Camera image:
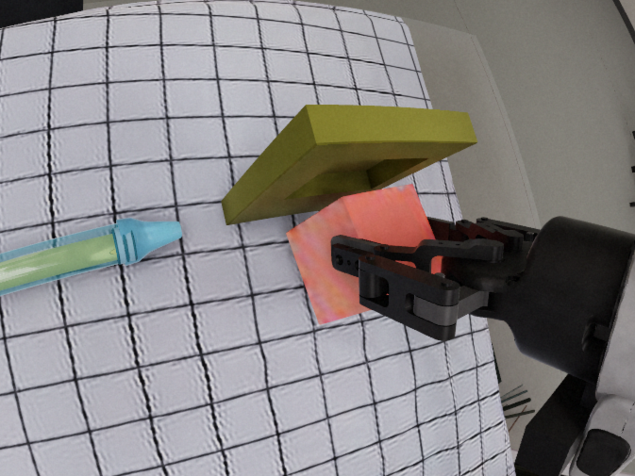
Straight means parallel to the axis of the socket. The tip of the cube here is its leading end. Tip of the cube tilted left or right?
Left
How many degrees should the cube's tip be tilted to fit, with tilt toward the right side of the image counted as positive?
7°
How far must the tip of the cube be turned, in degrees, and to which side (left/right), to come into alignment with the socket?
7 degrees, right
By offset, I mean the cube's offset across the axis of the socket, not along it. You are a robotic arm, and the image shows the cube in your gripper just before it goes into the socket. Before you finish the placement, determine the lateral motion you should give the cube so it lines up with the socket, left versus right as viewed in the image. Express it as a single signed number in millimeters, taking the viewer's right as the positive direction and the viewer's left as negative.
+8.9 mm
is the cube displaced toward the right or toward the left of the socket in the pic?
toward the left
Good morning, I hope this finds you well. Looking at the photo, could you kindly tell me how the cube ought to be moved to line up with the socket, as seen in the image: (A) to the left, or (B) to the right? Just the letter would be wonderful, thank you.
B
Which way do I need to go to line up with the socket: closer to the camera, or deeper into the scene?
Closer to the camera.
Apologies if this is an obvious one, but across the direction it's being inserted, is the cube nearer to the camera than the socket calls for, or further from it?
further
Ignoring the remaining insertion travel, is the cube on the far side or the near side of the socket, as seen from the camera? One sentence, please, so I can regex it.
It is on the far side.
